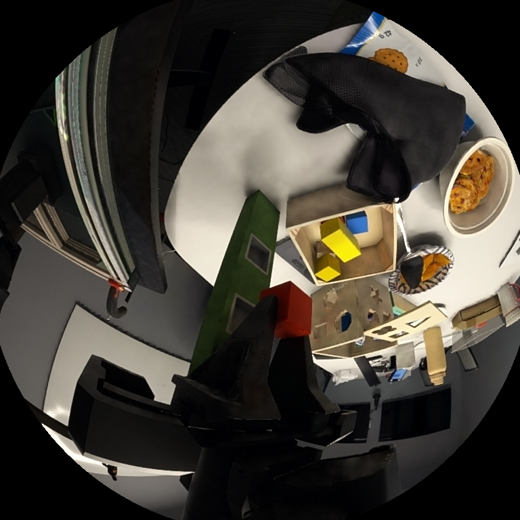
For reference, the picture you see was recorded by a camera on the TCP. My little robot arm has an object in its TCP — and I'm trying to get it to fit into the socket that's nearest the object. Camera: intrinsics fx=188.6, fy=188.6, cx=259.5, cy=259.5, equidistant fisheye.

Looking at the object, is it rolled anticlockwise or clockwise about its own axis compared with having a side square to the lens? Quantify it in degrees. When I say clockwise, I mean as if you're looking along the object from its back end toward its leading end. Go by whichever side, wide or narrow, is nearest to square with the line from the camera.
32 degrees clockwise

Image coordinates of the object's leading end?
(270, 315)

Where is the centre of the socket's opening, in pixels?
(245, 319)

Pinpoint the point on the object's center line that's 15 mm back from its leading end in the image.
(286, 311)

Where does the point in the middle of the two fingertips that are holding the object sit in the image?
(282, 304)

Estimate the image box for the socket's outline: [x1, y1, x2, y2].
[228, 296, 259, 341]

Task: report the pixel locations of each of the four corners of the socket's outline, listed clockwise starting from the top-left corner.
(236, 296), (259, 310), (254, 341), (228, 329)

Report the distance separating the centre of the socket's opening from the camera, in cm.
15.9 cm

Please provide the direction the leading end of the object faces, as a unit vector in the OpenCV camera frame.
[-0.71, 0.35, 0.61]

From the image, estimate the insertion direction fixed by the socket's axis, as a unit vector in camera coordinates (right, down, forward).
[-0.75, 0.32, 0.58]

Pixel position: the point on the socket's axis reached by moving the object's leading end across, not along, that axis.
(271, 315)

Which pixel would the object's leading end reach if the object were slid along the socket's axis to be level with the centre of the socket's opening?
(244, 319)

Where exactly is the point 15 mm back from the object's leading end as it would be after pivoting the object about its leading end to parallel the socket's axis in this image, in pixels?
(287, 312)

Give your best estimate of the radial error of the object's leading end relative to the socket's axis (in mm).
2

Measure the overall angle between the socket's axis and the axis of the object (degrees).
3
